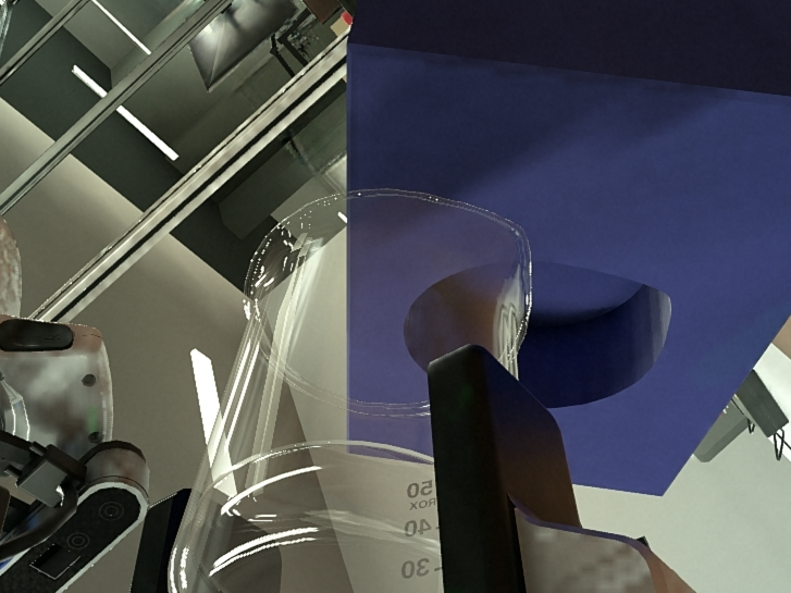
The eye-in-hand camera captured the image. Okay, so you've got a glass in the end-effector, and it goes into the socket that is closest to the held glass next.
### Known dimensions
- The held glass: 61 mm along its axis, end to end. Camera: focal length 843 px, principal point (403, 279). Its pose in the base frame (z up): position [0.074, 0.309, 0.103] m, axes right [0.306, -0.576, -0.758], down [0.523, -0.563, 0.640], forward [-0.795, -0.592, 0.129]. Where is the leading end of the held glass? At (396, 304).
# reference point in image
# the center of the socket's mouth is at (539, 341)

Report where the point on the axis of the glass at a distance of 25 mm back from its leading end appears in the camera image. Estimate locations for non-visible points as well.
(384, 408)
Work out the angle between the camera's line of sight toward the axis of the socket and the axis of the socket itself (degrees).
55.1
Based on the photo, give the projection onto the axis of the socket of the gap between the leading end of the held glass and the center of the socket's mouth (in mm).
9
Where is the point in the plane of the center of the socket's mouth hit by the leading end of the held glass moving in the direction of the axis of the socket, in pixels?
(402, 266)
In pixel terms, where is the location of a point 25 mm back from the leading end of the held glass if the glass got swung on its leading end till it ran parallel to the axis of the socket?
(375, 434)
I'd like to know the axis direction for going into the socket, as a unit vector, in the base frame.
[-0.86, 0.00, -0.51]
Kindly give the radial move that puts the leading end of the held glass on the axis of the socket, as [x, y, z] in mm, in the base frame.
[5.5, -30.8, -9.3]
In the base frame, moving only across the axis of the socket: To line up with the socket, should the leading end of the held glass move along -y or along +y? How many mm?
31 mm -y
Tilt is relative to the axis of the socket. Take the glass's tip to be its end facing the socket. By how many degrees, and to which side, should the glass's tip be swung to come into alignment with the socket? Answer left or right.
3.5 degrees, right
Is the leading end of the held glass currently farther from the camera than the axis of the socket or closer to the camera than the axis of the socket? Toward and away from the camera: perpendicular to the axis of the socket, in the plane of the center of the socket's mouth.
closer
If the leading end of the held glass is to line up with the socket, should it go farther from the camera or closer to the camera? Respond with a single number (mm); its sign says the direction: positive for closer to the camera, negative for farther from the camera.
-19
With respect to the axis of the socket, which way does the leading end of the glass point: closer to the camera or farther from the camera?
farther
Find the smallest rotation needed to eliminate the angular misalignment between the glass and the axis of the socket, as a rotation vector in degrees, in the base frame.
[5, -12, -9]
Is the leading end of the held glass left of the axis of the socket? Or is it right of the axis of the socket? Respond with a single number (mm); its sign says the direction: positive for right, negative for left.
-26
